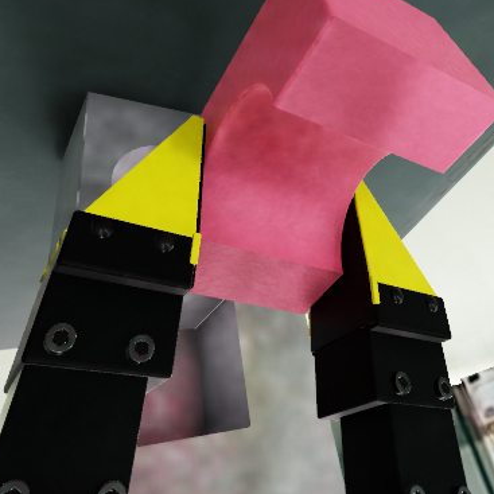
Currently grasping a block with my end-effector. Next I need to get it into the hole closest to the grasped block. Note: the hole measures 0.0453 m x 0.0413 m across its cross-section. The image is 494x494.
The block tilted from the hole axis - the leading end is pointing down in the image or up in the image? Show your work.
Leading end at [233, 239]
50 mm back along its center line: [327, 112]
If it were straight, that would be at [329, 128]
The difference has a component of 17.8 px up in the image
At about 2.89 px/mm, that's 17.8 / 2.89 = 6.2 mm
Its back end leans asin(6.2 / 50) = 7° that way, so its leading end points down in the image
So: down
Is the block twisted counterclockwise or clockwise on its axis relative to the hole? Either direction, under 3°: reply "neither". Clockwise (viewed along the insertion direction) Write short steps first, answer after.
Across its leading end, its midline runs from [161, 221] to [296, 255]
Matched to the hole, that would run from [161, 232] to [294, 244]
So it's rolled about 10° clockwise
So: clockwise
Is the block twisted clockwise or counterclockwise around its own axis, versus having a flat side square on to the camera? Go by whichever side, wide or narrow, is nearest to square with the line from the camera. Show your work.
Across its leading end, its midline runs from [161, 221] to [296, 255]
Square to the camera, that would run from [174, 194] to [293, 284]
So it's rolled about 30° counterclockwise
So: counterclockwise
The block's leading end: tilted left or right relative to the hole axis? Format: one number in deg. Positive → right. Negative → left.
0
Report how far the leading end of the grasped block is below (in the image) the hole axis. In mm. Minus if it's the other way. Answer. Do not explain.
-19.0
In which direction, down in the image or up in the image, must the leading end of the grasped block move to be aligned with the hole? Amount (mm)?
down, 19.0 mm
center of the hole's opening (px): [174, 359]
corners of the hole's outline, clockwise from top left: [99, 292], [233, 291], [251, 427], [89, 455]
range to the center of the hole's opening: 16.3 cm
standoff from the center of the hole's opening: 39.5 mm
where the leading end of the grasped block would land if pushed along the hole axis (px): [182, 297]
